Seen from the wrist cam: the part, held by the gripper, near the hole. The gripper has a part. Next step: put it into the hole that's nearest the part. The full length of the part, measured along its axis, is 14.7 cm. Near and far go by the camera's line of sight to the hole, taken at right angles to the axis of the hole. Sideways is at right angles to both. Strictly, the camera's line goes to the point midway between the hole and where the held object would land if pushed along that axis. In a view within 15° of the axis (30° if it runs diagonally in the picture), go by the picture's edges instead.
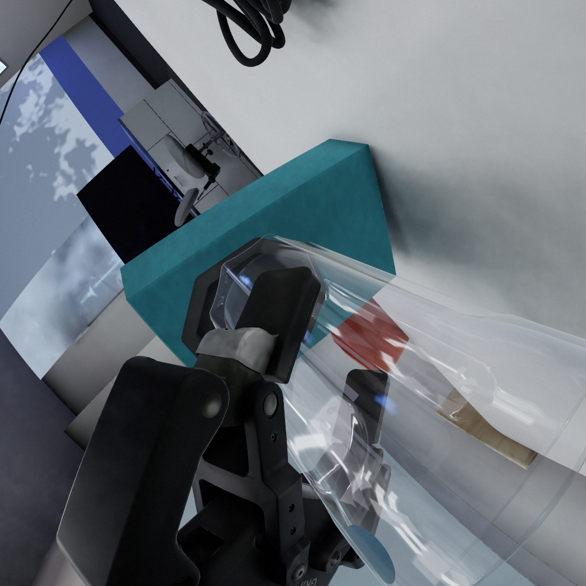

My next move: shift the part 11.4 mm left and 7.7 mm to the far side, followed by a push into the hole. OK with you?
Yes. It's already straight, so go ahead.
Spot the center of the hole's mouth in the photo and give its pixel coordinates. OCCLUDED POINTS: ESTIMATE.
(260, 314)
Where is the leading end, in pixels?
(270, 295)
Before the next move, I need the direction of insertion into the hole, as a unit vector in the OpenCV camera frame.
[-0.56, -0.33, 0.76]
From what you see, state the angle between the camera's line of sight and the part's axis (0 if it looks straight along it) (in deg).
40°
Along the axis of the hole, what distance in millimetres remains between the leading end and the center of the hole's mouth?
3.1 mm
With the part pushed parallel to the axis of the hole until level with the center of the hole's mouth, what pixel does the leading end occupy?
(268, 292)
